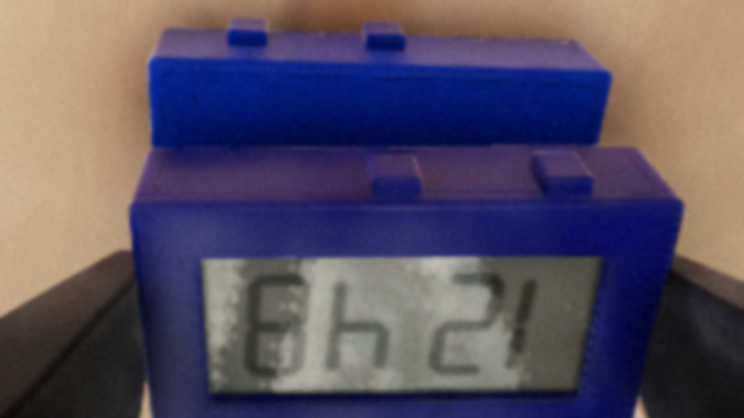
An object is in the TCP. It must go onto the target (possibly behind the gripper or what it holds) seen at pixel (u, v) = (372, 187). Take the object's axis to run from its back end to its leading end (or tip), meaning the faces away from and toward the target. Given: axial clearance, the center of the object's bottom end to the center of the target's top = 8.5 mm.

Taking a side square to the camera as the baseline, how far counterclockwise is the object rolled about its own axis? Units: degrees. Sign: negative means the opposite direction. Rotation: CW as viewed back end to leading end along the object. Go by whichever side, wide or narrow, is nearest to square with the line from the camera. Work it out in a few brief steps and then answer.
Across its leading end, its midline runs from (157, 264) to (614, 261)
Square to the camera, that would run from (165, 303) to (617, 221)
So it's rolled about 12° clockwise
So: -12
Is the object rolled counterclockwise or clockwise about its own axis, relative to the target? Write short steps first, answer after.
Across its leading end, its midline runs from (157, 264) to (614, 261)
Matched to the target, that would run from (156, 257) to (612, 268)
So it's rolled about 2° counterclockwise
So: counterclockwise
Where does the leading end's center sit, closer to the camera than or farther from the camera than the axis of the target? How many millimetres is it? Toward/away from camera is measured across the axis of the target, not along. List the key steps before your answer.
Leading end at (386, 263), target at (372, 187)
Gap along the axis ≈ 8.5 mm
Pushed straight on, it lands at (379, 230)
Its miss has a component of 43.7 px farther from the camera
Scale that way ≈ 6.52 px/mm
Offset = 43.7 / 6.52 = 6.7 mm
So: farther, 6.7 mm
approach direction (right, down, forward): [-0.01, -0.47, 0.88]
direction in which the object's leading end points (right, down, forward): [-0.01, -0.48, 0.88]
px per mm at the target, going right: 7.6
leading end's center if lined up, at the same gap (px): (378, 217)
